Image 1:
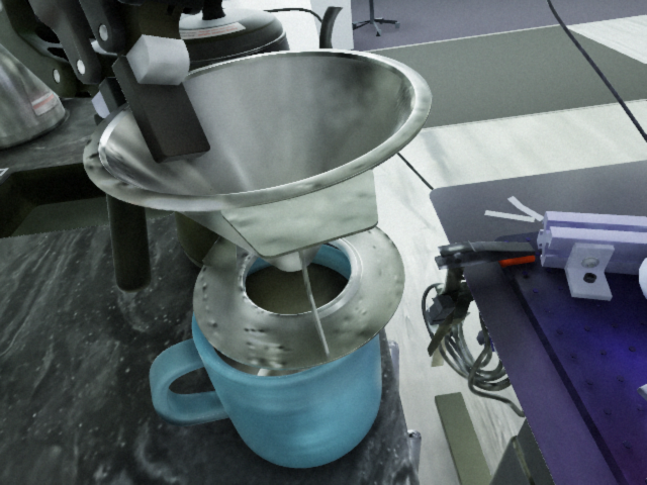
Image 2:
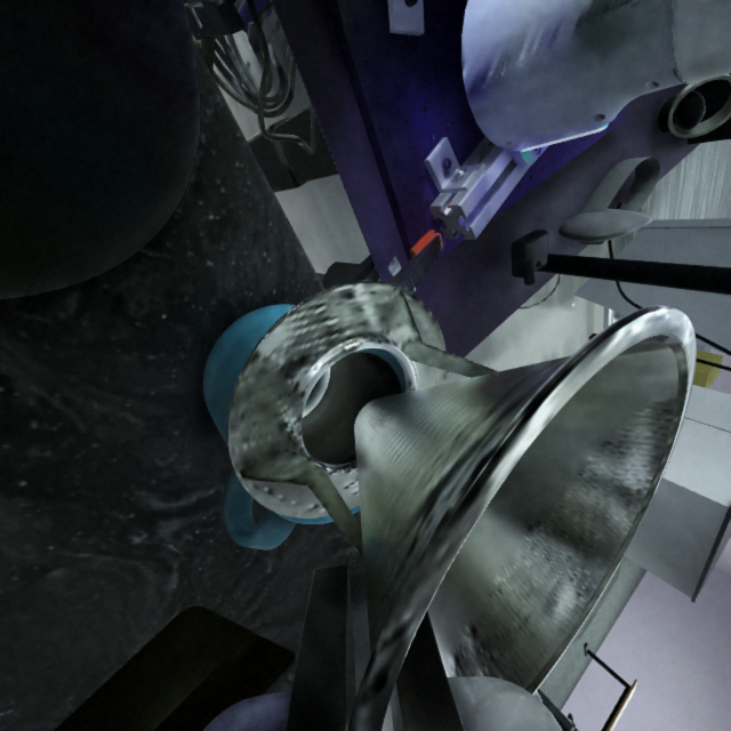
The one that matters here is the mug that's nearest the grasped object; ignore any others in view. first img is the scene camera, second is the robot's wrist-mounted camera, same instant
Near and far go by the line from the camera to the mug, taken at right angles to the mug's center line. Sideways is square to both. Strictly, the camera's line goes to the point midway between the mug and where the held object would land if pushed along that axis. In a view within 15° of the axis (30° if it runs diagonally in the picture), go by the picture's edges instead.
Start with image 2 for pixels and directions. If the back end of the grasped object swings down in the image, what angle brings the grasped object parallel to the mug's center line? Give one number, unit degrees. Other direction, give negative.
-0.8
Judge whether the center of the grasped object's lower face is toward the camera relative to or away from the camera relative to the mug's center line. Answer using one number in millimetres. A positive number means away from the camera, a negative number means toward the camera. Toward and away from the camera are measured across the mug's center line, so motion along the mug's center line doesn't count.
-10.1
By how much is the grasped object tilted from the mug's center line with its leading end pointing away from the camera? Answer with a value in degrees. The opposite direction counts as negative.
-1.0
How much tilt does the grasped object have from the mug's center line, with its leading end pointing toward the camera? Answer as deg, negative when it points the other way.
1.0
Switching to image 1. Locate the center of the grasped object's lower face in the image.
[298, 275]
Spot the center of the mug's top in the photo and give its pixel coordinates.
[282, 300]
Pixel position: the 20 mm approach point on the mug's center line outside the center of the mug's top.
[273, 268]
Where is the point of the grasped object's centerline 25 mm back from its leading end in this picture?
[288, 234]
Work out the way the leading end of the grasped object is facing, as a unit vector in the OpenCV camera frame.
[0.12, 0.74, 0.67]
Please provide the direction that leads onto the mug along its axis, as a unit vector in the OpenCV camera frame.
[0.11, 0.75, 0.65]
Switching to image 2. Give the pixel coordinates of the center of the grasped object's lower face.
[357, 407]
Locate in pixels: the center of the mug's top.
[352, 437]
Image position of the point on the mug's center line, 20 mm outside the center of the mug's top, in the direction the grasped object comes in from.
[382, 462]
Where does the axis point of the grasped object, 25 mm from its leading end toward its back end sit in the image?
[397, 437]
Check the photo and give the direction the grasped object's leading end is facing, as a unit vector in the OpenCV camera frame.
[-0.57, -0.32, 0.76]
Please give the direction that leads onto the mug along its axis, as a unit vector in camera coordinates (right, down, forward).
[-0.56, -0.30, 0.77]
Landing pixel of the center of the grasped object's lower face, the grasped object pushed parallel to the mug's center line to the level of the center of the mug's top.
[354, 405]
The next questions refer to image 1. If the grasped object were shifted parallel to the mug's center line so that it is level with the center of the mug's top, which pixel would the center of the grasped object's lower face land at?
[298, 278]
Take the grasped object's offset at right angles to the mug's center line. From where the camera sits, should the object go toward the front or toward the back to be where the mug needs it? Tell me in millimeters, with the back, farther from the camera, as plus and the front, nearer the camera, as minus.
-10.9 mm
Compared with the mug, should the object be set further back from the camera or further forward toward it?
Further forward
